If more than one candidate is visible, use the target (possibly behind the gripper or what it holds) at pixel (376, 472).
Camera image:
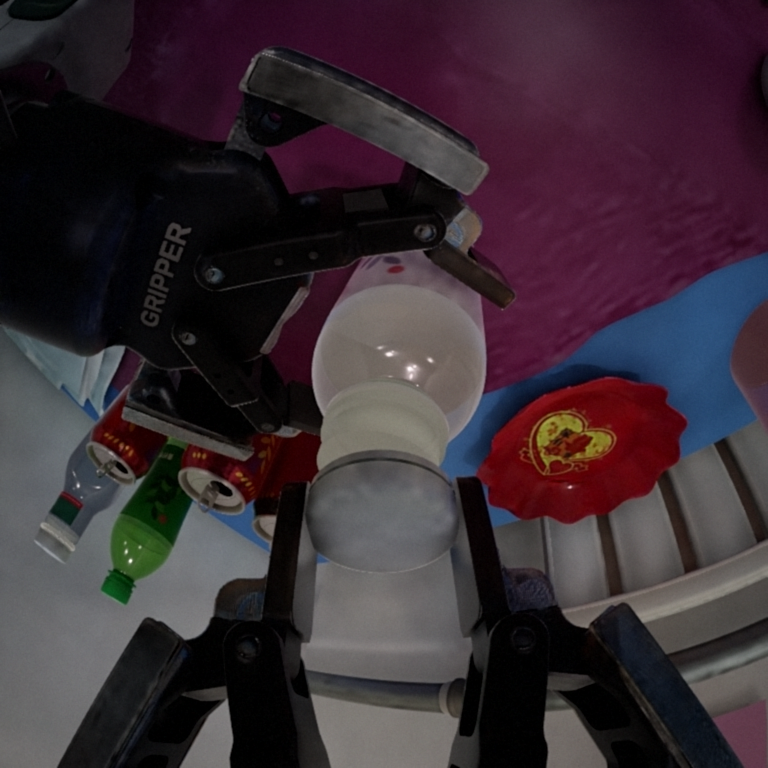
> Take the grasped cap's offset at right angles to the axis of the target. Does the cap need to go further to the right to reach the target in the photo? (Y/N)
N
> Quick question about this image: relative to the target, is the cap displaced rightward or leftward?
It's displaced rightward.
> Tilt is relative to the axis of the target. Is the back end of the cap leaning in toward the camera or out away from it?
toward
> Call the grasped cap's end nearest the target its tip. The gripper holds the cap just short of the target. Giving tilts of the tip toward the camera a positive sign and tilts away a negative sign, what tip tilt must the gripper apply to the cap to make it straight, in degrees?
+8°
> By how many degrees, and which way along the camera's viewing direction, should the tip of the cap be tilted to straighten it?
8° toward the camera
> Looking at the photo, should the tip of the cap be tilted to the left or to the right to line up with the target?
To the right.
